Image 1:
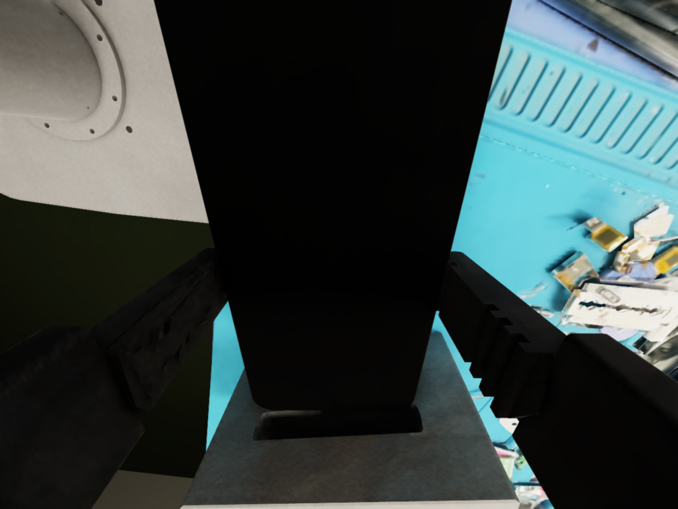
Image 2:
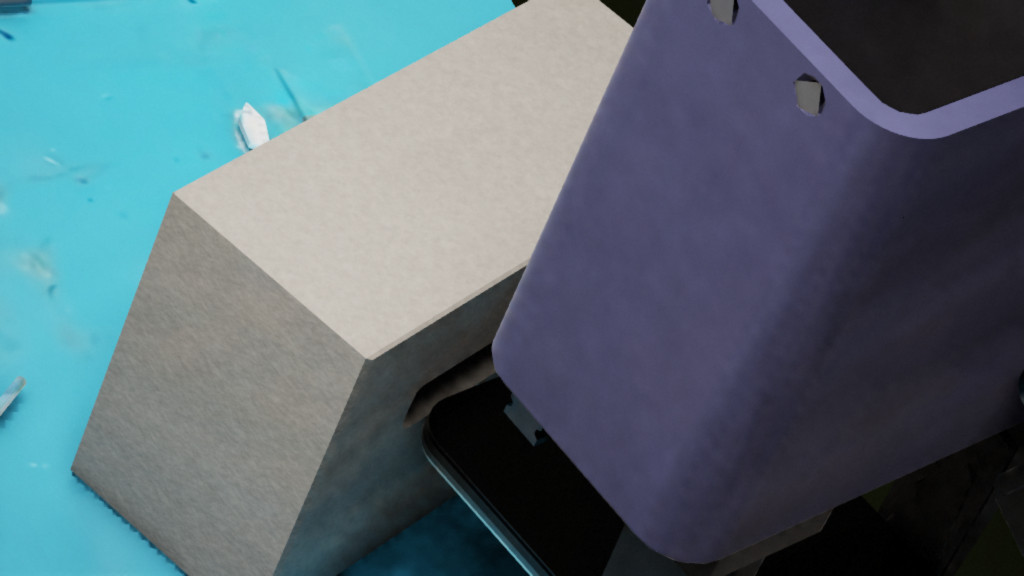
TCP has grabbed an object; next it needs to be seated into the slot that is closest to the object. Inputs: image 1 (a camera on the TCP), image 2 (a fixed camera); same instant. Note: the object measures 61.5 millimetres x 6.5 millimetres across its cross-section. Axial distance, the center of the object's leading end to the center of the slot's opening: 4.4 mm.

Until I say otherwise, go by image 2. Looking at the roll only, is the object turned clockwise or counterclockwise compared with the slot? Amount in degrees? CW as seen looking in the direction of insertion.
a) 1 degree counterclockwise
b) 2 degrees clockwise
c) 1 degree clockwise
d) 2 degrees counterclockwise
d
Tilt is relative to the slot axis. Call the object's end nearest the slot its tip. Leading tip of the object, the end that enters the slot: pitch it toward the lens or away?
Toward the lens
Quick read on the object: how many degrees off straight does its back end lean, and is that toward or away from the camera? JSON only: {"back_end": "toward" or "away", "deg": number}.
{"back_end": "toward", "deg": 8}
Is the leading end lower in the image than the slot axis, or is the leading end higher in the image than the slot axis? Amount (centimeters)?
lower, 0.28 cm
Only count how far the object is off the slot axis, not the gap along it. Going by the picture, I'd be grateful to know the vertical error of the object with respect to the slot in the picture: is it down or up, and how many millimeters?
Down, 2.8 mm
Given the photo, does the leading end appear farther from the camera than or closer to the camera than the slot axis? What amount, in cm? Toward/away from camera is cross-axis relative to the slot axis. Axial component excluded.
farther, 0.26 cm
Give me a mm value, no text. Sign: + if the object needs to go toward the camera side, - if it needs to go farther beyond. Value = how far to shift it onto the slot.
2.6
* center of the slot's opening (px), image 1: [334, 421]
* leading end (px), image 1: [333, 404]
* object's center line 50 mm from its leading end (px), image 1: [333, 304]
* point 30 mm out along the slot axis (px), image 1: [319, 368]
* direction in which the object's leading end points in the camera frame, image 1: [-0.01, 0.89, 0.45]
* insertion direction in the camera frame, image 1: [0.17, 0.89, 0.43]
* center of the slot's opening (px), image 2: [530, 333]
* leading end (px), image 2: [542, 365]
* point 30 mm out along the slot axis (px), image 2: [665, 446]
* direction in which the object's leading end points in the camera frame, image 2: [-0.61, -0.66, 0.43]
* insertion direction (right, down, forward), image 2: [-0.73, -0.61, 0.30]
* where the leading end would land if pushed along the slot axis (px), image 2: [523, 349]
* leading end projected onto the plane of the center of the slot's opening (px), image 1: [335, 411]
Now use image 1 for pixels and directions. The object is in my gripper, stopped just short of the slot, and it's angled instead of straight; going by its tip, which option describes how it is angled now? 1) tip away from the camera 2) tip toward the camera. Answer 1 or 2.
1
